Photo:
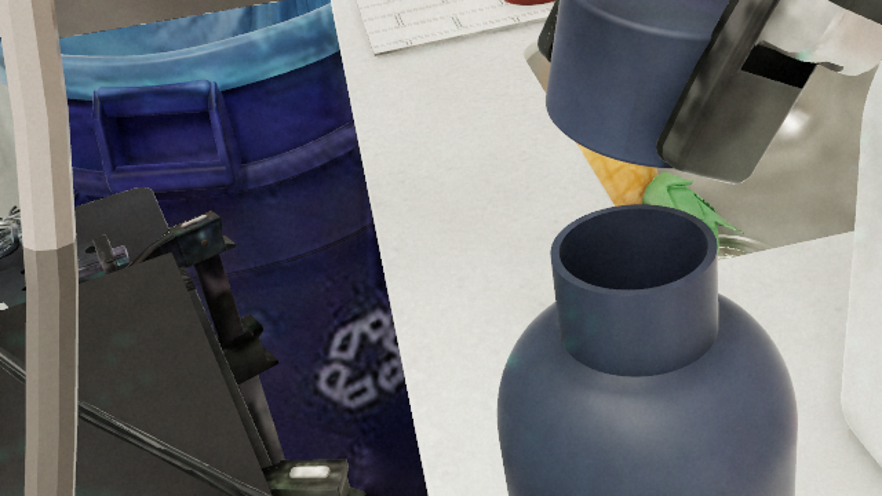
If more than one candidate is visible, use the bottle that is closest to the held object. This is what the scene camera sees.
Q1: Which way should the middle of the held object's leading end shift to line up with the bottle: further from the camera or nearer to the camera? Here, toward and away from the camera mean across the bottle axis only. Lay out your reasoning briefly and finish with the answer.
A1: Bottom at (646, 116), bottle at (632, 247)
Gap along the axis ≈ 30.6 mm
Pushed straight on, it lands at (653, 240)
Its miss has a component of 5.6 px further from the camera
Scale that way ≈ 2.48 px/mm
Offset = 5.6 / 2.48 = 2.3 mm
Answer: nearer

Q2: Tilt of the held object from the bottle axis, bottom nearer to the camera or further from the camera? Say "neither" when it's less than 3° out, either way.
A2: neither

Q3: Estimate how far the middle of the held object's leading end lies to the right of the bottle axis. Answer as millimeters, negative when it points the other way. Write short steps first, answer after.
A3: Bottom at (646, 116), bottle at (632, 247)
Gap along the axis ≈ 30.6 mm
Pushed straight on, it lands at (653, 240)
Its miss has a component of 20.9 px to the right
Scale that way ≈ 4.6 px/mm
Offset = 20.9 / 4.6 = 4.5 mm
Answer: 4.5

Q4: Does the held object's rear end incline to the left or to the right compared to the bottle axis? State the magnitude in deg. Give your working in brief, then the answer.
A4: Bottom at (646, 116)
20 mm back along its center line: (665, 26)
If it were straight, that would be at (642, 24)
The difference has a component of 23.6 px to the right
At about 5.24 px/mm, that's 23.6 / 5.24 = 4.5 mm
Its rear end leans asin(4.5 / 20) = 13° that way, so its bottom points to the left
Answer: 13° right

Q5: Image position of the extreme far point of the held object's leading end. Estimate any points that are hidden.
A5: (644, 70)

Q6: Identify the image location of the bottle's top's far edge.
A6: (630, 204)

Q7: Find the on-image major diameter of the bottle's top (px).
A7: 168

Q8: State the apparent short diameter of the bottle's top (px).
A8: 91

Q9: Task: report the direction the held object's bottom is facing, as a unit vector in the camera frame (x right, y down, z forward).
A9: [-0.07, 0.80, 0.59]

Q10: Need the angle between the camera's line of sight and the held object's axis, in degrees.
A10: 62

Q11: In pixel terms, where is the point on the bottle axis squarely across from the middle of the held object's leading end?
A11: (624, 123)
